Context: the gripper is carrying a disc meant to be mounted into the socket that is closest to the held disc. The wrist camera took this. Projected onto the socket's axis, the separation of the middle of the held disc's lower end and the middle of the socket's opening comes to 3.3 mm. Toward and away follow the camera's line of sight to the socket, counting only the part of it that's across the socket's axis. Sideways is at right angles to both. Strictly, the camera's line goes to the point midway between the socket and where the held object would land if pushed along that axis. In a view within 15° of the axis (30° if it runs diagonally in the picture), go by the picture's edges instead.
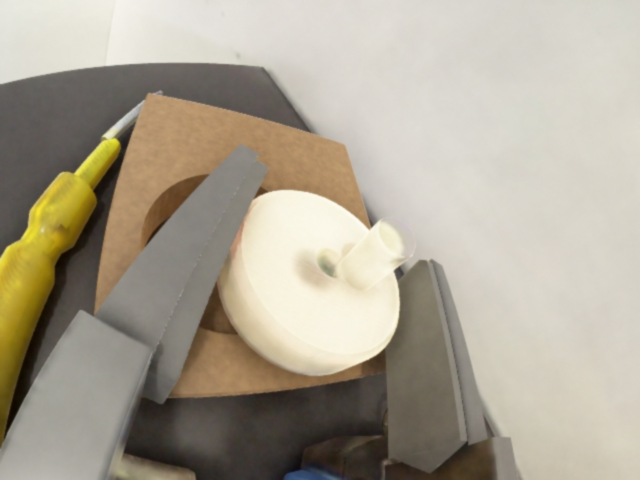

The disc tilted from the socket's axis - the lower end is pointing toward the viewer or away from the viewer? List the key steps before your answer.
Lower end at (301, 289)
20 mm back along its center line: (354, 241)
If it were straight, that would be at (352, 249)
The difference has a component of 8.5 px away from the viewer
At about 3.77 px/mm, that's 8.5 / 3.77 = 2.3 mm
Its back end leans asin(2.3 / 20) = 7° that way, so its lower end points toward the viewer
=> Toward
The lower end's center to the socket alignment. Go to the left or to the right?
Left
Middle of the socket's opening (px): (231, 244)
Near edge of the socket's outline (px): (168, 306)
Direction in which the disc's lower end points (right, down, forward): [-0.53, 0.55, 0.64]
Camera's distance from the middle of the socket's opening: 7.1 cm
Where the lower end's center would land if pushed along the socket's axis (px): (295, 294)
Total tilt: 7 degrees
